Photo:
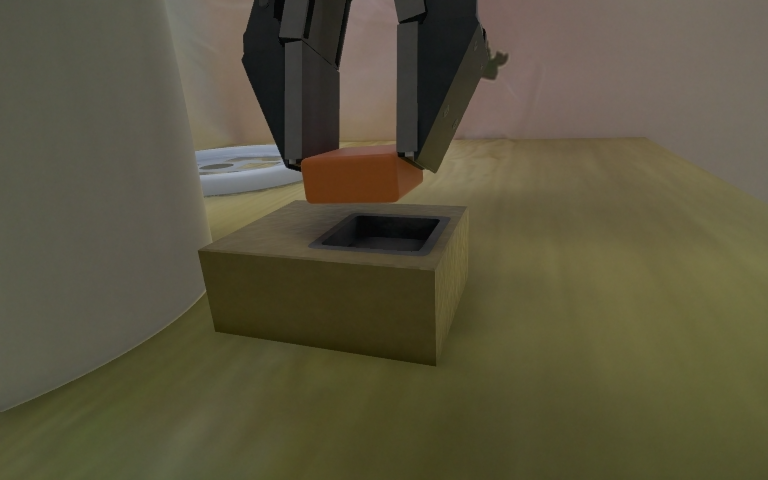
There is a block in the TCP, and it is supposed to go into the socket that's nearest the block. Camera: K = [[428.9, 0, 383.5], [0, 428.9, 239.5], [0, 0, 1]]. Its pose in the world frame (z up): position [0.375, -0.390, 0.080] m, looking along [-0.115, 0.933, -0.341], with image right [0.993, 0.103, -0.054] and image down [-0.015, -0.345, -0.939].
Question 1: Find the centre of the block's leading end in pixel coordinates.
(368, 194)
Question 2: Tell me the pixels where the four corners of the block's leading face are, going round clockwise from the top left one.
(304, 205), (345, 186), (424, 183), (397, 204)
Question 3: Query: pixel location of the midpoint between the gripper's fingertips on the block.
(364, 162)
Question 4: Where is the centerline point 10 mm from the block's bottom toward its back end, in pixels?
(364, 164)
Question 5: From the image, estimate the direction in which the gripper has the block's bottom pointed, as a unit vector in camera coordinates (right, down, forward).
[0.10, 0.95, 0.30]
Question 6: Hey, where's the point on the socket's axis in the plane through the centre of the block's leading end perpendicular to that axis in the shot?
(381, 191)
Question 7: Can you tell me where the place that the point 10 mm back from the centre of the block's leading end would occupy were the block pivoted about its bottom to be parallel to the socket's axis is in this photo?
(366, 164)
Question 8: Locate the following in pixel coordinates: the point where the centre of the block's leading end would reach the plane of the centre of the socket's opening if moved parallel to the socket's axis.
(370, 233)
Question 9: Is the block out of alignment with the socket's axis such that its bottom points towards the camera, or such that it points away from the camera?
towards
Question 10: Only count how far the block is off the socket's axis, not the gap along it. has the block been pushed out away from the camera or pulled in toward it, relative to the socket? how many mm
pulled in toward the camera, 1.9 mm
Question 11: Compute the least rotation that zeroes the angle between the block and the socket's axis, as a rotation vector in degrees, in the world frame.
[2, 3, 0]
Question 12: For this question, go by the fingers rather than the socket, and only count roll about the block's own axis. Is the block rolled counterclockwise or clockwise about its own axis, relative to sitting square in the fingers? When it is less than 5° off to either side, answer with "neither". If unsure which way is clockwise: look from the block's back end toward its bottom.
neither
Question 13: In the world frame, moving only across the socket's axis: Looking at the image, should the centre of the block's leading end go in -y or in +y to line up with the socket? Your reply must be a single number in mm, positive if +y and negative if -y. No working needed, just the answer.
2.5
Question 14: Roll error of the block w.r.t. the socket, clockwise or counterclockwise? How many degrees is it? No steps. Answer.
clockwise, 1°
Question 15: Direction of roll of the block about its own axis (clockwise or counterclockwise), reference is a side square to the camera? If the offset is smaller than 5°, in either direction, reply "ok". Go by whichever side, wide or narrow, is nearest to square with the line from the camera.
clockwise
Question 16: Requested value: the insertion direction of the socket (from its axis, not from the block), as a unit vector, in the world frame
[0.00, 0.00, -1.00]
